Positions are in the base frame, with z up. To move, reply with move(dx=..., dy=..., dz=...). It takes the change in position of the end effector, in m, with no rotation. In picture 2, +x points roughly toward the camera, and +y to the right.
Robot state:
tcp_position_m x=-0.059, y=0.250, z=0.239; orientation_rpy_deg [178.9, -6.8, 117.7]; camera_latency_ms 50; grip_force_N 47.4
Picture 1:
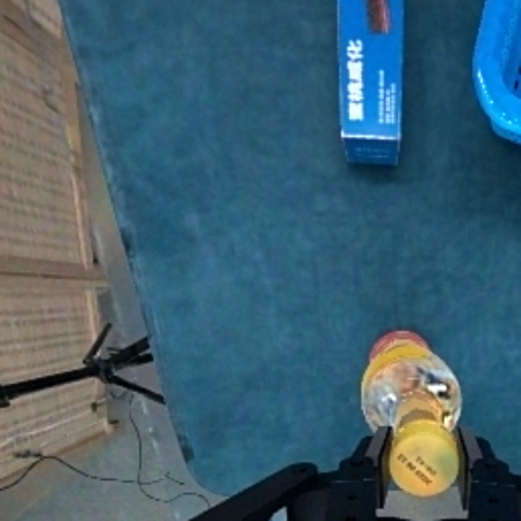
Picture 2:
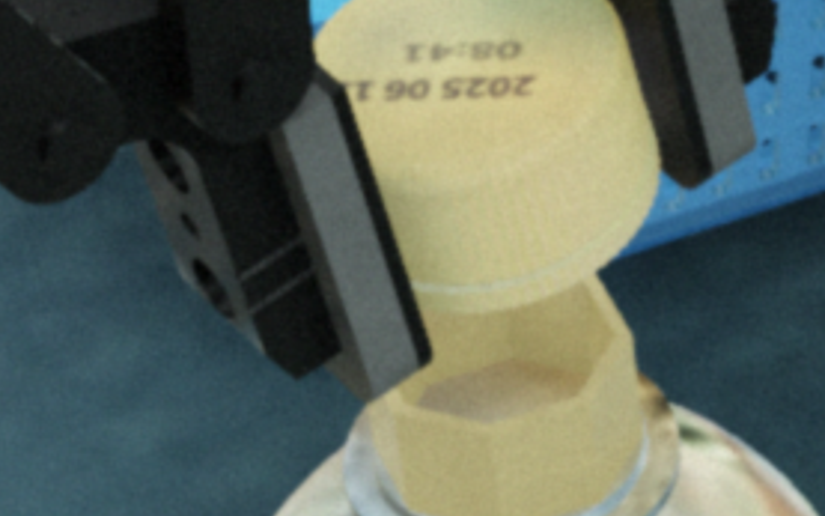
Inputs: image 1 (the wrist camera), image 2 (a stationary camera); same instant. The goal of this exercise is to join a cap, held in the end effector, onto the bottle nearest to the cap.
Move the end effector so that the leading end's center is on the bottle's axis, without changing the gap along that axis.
move(dx=-0.002, dy=-0.002, dz=0.000)
